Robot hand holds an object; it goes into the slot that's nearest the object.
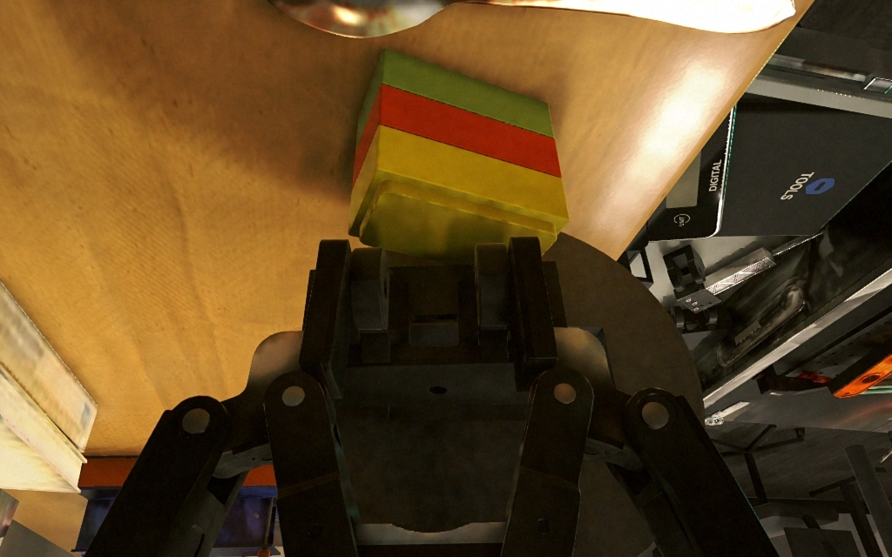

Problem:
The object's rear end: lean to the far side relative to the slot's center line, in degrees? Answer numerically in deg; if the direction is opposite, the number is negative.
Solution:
-1.5
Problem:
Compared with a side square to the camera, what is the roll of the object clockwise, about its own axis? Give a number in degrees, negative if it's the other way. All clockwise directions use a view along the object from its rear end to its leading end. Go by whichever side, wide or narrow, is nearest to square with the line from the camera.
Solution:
3.8
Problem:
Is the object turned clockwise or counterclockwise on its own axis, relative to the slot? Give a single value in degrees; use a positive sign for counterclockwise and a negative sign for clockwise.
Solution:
-0.3
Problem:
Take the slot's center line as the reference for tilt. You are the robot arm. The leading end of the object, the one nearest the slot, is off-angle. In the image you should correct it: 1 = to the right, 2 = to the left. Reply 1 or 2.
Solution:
2
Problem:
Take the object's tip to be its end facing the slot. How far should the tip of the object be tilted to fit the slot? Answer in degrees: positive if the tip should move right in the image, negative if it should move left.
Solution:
-5.6°
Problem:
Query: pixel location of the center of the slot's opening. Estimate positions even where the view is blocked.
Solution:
(502, 371)
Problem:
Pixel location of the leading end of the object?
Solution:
(437, 359)
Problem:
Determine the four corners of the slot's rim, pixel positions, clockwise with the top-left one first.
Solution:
(390, 325), (603, 327), (623, 421), (387, 421)
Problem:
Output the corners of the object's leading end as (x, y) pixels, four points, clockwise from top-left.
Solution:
(329, 319), (545, 310), (558, 403), (319, 412)
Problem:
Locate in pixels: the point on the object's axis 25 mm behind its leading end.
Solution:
(434, 321)
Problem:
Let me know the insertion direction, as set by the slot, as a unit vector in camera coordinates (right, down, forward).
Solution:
[-0.07, 0.57, 0.82]
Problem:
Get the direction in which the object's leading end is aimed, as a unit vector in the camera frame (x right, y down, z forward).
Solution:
[0.03, 0.57, 0.82]
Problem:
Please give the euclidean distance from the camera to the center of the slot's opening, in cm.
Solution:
20.4 cm
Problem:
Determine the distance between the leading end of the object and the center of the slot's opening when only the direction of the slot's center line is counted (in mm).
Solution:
3.8
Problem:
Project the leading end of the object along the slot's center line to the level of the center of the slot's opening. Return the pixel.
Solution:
(437, 364)
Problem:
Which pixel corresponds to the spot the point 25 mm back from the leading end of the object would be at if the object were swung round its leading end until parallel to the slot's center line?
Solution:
(442, 321)
